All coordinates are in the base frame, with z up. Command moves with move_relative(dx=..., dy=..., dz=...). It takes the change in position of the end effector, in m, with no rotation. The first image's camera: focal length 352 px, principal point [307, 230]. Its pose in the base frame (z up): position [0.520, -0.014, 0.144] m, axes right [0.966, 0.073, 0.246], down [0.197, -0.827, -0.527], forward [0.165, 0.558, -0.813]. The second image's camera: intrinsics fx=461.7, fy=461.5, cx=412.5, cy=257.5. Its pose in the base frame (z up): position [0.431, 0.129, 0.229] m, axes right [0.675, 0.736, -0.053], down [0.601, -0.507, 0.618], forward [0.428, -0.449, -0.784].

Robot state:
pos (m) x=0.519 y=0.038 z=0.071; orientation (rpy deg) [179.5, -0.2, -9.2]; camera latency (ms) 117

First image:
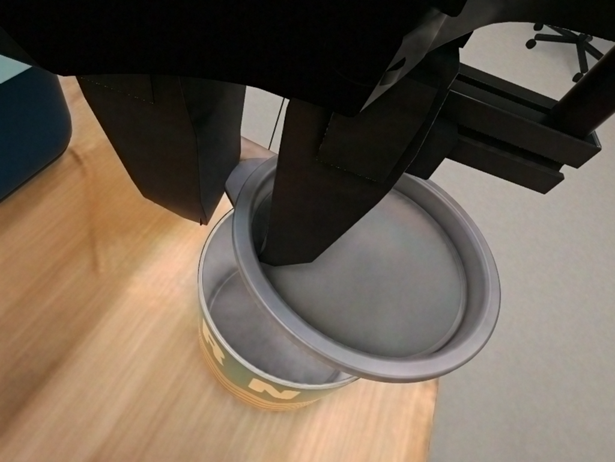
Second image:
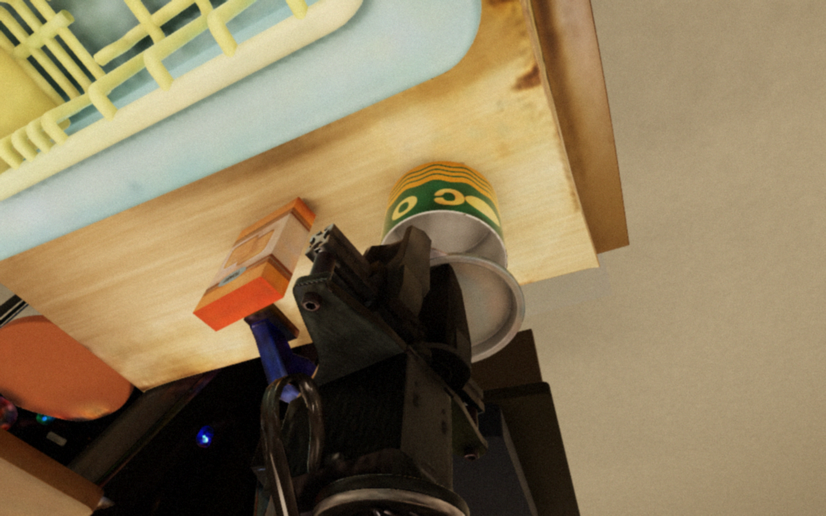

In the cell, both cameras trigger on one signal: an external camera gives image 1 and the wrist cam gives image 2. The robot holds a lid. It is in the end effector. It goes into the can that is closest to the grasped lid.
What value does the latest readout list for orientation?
[179.5, -0.2, -9.2]
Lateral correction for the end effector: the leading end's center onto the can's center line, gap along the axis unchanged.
move_relative(dx=-0.009, dy=0.002, dz=0.000)
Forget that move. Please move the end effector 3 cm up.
move_relative(dx=0.000, dy=0.000, dz=0.030)
